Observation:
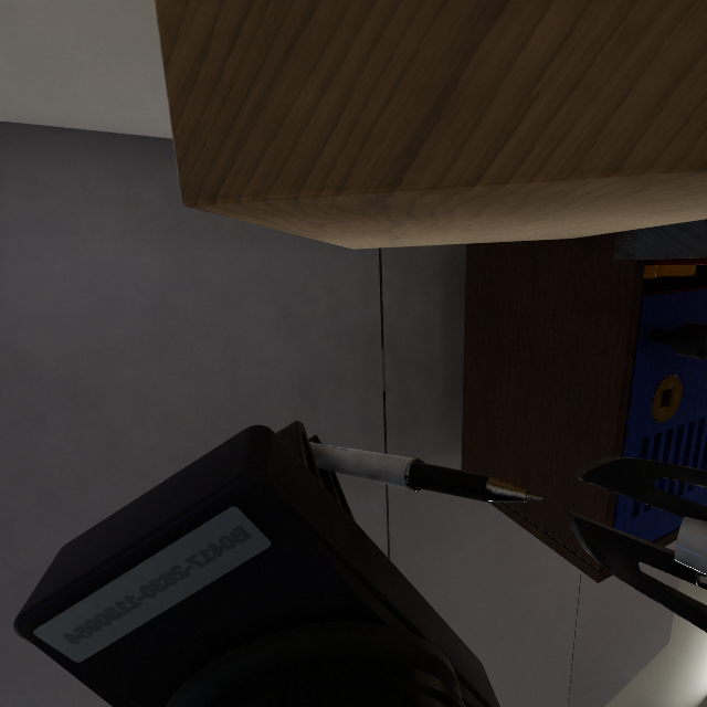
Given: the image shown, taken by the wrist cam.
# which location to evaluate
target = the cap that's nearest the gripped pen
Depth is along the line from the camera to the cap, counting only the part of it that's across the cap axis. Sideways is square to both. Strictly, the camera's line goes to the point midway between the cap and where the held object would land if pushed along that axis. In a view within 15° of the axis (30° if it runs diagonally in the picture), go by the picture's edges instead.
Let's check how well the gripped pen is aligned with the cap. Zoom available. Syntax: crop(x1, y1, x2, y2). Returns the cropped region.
crop(337, 330, 707, 700)
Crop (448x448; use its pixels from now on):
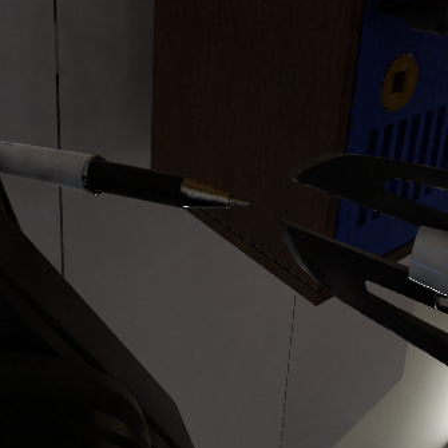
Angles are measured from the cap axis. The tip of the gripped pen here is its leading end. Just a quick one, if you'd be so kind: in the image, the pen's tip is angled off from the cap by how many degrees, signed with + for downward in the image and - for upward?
-12.0°
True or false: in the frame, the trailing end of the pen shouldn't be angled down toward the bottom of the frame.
True
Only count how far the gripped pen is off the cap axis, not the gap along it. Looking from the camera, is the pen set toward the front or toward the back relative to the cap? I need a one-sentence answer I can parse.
It is set toward the front.
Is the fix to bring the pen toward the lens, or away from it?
Away from the lens, 3.7 mm.
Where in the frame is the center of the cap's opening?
(417, 251)
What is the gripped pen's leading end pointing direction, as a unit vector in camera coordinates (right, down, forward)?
[0.67, -0.08, -0.74]
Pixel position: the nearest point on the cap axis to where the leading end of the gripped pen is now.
(263, 192)
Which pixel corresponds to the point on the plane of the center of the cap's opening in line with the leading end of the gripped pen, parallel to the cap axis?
(408, 270)
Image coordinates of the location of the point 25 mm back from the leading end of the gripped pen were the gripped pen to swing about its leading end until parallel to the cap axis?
(140, 159)
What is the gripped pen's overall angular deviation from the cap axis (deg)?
12.1
